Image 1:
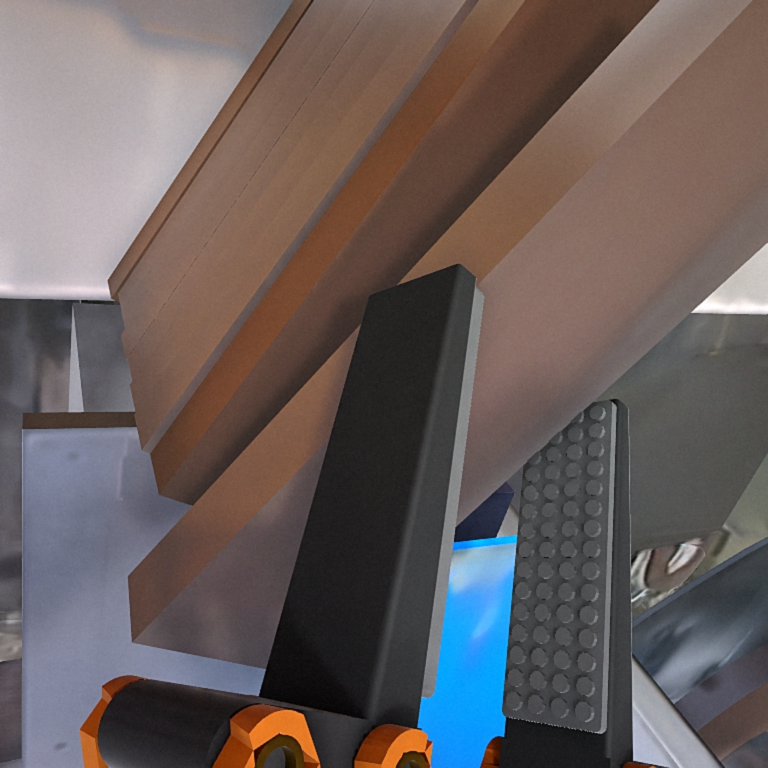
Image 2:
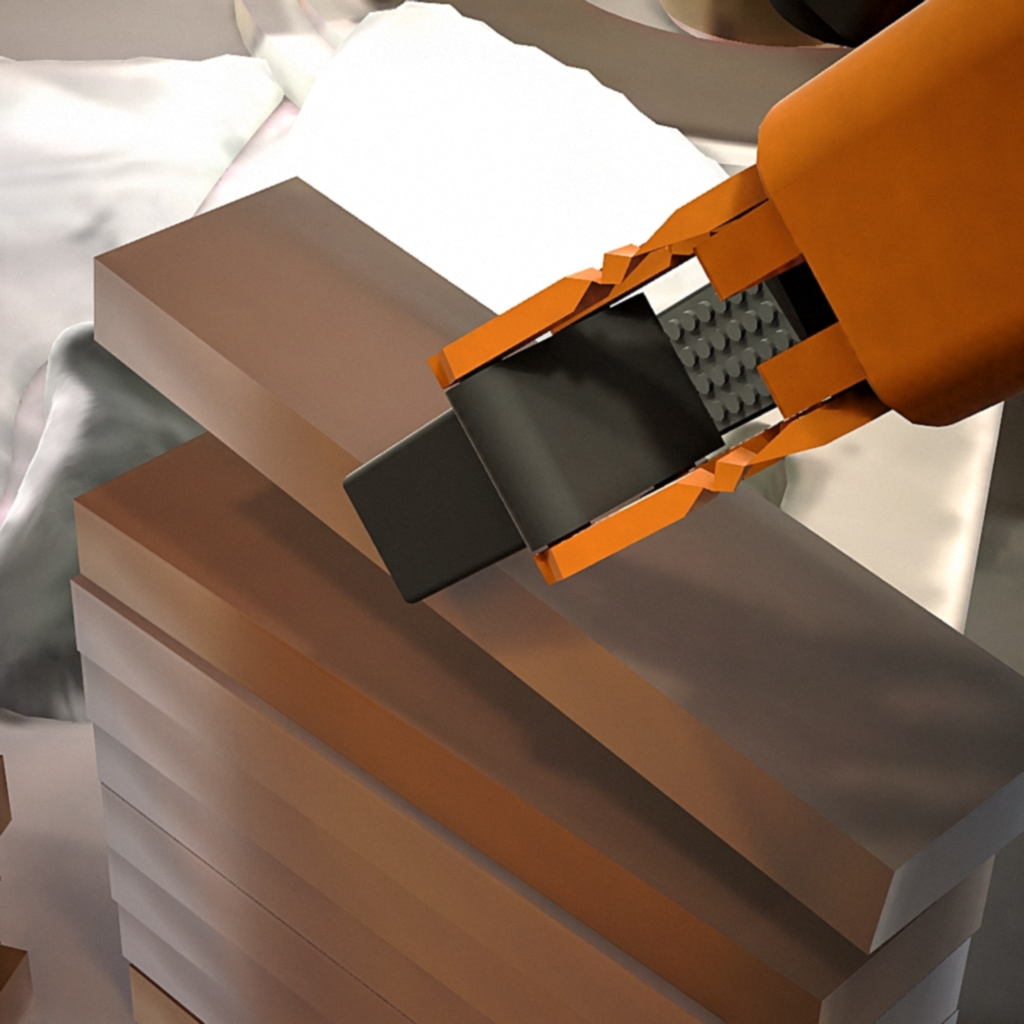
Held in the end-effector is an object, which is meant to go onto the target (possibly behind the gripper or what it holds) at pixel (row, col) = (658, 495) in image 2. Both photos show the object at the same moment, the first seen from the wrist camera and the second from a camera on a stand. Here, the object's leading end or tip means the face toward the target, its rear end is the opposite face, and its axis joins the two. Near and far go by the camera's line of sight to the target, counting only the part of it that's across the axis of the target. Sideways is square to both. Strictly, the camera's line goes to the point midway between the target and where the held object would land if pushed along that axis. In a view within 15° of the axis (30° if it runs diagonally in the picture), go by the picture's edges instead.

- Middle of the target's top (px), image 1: [435, 259]
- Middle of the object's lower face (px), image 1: [457, 347]
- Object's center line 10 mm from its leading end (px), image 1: [477, 374]
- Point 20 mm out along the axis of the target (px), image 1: [474, 293]
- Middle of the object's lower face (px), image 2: [536, 552]
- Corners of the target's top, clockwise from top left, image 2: [70, 499], [255, 405], [1000, 848], [822, 1003]
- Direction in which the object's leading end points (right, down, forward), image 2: [-0.11, 0.76, 0.64]
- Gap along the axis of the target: 29.8 mm
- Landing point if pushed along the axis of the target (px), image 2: [530, 694]
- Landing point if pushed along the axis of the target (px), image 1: [401, 289]
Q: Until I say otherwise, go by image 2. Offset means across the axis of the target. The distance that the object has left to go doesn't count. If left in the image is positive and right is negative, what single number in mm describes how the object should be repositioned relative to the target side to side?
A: +6.2 mm
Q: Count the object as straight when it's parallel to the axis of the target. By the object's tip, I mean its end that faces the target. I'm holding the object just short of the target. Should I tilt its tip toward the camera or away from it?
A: Toward the camera.
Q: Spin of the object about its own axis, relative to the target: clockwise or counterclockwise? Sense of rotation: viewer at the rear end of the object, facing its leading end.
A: Clockwise
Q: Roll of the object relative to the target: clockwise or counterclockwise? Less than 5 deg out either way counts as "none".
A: none
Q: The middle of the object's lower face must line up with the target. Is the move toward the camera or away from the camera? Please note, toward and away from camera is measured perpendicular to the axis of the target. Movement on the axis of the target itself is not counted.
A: Away
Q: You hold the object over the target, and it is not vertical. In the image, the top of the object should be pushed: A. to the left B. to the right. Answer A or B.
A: A
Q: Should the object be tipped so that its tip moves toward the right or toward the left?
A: Its tip should move toward the right.
